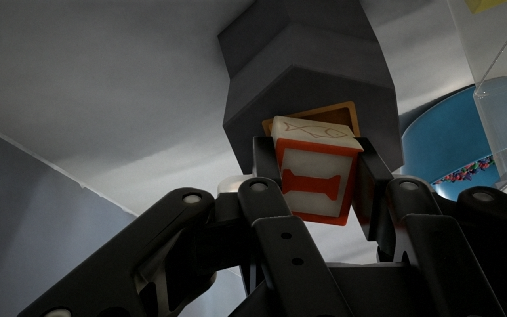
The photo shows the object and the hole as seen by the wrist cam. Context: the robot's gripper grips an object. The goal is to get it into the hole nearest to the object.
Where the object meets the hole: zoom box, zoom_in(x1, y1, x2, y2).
zoom_in(200, 60, 400, 260)
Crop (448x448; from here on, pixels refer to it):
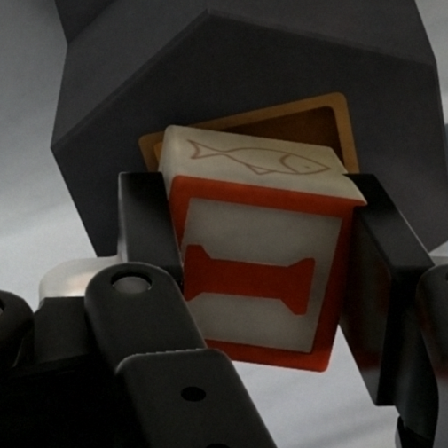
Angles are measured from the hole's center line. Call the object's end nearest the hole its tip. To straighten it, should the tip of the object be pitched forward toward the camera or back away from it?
The tip should be pitched forward toward the camera.
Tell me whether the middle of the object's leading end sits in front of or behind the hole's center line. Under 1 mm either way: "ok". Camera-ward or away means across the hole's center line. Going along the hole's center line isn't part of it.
in front
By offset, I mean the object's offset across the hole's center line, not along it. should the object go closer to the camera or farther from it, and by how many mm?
farther from the camera, 3.8 mm
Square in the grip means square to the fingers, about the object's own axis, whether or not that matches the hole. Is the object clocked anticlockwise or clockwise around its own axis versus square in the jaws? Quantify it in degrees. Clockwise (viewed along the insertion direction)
clockwise, 7.4°
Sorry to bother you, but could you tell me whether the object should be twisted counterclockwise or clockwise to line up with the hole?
Counterclockwise
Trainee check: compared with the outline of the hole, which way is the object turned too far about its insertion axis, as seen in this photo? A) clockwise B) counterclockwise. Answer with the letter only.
A
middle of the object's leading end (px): x=234, y=213
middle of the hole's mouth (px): x=259, y=194
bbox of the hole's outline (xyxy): [150, 104, 361, 272]
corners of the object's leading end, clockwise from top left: x=164, y=122, x=333, y=146, x=300, y=298, x=139, y=276
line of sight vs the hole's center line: 38.7°
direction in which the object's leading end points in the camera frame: [0.01, -0.33, 0.94]
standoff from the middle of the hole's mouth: 9.7 mm
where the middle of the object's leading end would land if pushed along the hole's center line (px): x=232, y=180
